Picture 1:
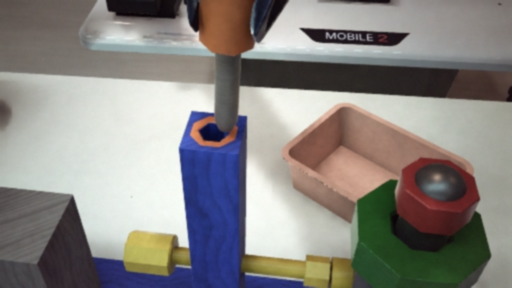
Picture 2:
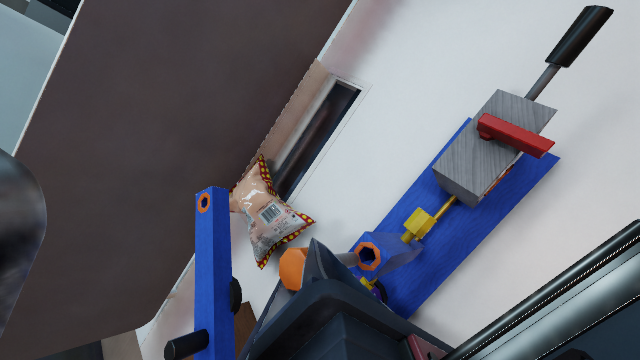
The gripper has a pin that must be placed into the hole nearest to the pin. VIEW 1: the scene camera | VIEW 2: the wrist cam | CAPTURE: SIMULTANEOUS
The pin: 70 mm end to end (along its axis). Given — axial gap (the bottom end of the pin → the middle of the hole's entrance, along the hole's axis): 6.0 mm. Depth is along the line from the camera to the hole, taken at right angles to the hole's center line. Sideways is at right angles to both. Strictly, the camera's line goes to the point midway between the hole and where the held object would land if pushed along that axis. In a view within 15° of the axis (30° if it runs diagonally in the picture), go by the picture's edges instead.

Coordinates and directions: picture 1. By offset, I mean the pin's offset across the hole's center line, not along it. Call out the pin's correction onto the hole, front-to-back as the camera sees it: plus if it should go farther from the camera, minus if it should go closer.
+5 mm
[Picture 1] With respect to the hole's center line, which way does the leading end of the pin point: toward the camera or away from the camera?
away
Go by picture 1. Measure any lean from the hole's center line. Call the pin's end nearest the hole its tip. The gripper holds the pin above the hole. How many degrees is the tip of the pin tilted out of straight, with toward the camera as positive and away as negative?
-3.6°
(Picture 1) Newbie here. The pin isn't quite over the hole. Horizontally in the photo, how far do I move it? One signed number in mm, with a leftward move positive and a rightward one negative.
+5 mm
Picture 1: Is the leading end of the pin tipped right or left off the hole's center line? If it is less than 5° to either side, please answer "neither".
neither
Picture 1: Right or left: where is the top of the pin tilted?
right
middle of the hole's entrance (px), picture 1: (214, 131)
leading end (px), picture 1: (225, 127)
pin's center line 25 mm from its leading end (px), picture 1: (227, 81)
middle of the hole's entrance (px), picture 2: (366, 256)
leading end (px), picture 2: (355, 258)
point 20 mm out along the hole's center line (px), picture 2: (356, 258)
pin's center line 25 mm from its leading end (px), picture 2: (338, 261)
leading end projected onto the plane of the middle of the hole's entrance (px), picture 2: (358, 258)
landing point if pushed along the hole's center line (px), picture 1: (226, 137)
